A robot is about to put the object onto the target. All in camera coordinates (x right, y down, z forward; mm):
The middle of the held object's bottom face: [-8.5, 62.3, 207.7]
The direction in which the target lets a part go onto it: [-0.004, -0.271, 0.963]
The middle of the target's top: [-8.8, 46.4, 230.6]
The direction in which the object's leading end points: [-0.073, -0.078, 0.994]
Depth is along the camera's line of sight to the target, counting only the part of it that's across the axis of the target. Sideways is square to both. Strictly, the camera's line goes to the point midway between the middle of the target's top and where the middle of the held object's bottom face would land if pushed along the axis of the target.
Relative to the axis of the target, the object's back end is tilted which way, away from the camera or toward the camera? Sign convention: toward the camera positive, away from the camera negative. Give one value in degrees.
11

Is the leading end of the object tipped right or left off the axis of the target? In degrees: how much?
left, 3°

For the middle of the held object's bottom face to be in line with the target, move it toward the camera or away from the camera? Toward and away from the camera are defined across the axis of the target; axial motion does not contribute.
toward

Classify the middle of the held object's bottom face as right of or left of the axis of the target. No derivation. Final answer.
right
